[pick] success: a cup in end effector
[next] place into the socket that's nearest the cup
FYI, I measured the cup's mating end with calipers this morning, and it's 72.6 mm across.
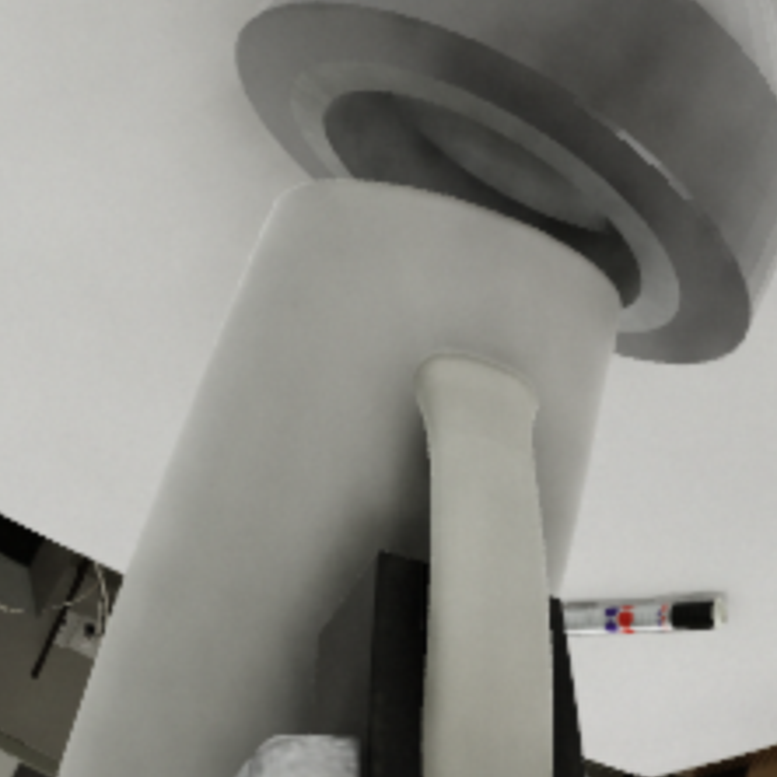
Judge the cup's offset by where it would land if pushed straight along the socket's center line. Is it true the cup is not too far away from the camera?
Yes
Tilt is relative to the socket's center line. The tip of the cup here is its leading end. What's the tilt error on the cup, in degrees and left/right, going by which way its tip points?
14° left
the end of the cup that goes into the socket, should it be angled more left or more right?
right
